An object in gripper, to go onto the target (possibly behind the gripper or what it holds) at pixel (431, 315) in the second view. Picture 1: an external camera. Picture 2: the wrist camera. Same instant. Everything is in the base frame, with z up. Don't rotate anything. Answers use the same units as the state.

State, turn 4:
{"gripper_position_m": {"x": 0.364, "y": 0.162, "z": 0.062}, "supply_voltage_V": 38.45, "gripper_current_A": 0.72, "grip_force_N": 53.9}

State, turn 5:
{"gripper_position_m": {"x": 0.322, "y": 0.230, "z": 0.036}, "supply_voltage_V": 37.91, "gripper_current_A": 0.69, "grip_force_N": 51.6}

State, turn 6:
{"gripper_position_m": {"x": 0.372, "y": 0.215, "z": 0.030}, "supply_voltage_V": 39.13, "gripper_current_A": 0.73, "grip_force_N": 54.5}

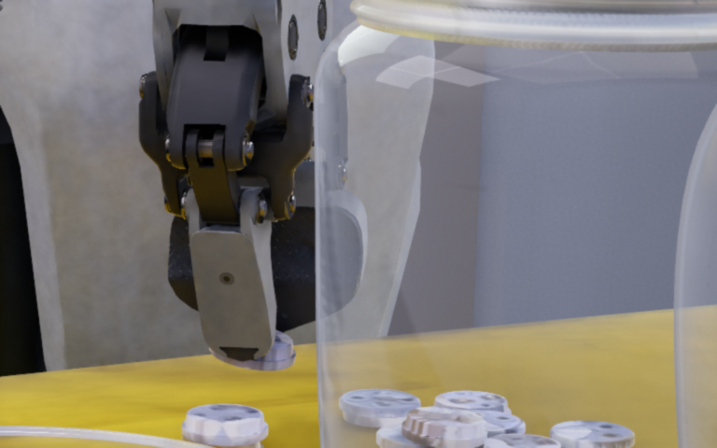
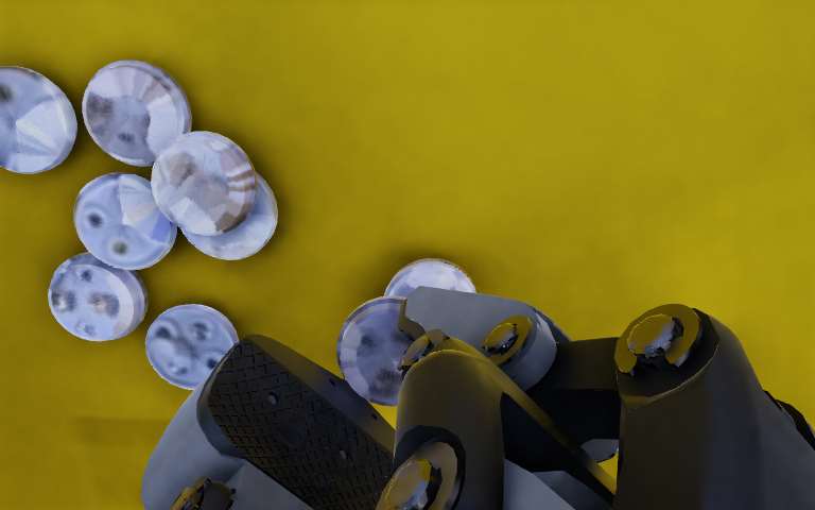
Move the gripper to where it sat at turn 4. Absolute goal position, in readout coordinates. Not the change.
{"x": 0.364, "y": 0.162, "z": 0.062}
